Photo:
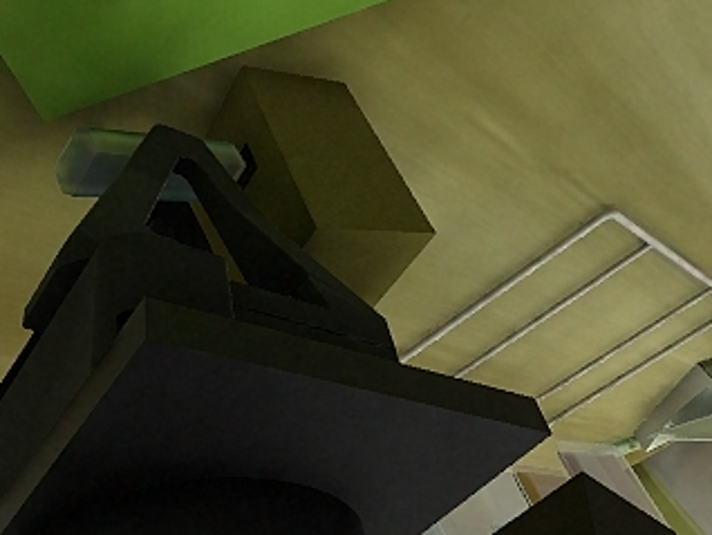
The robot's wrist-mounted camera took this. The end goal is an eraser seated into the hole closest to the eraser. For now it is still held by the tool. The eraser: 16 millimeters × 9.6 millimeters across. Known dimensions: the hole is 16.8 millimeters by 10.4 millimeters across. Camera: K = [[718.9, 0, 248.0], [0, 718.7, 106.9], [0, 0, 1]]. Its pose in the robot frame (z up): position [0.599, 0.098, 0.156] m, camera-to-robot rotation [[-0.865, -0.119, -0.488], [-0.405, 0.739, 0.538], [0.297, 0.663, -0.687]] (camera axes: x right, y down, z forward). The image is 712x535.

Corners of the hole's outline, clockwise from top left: [246, 141], [257, 167], [233, 207], [224, 181]
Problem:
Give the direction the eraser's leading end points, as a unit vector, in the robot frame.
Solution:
[-0.98, 0.12, -0.13]
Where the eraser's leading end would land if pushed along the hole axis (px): [237, 173]
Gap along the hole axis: 3 mm
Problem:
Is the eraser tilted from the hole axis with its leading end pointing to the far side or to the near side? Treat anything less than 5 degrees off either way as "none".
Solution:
Far side
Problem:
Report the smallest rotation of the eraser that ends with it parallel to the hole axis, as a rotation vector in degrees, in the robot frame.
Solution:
[0, 8, 7]
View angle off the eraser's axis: 51 degrees
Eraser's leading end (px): [229, 173]
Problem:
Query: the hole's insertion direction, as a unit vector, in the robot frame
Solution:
[-1.00, 0.00, 0.00]
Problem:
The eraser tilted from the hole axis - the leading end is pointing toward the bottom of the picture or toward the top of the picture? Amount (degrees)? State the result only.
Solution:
0 degrees
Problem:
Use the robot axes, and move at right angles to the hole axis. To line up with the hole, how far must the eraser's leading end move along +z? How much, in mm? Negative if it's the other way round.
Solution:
1
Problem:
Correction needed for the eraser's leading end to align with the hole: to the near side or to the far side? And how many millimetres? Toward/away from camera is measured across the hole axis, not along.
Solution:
Near side, 2 mm
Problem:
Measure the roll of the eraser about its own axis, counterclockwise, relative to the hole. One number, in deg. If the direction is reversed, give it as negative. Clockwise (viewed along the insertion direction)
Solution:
1
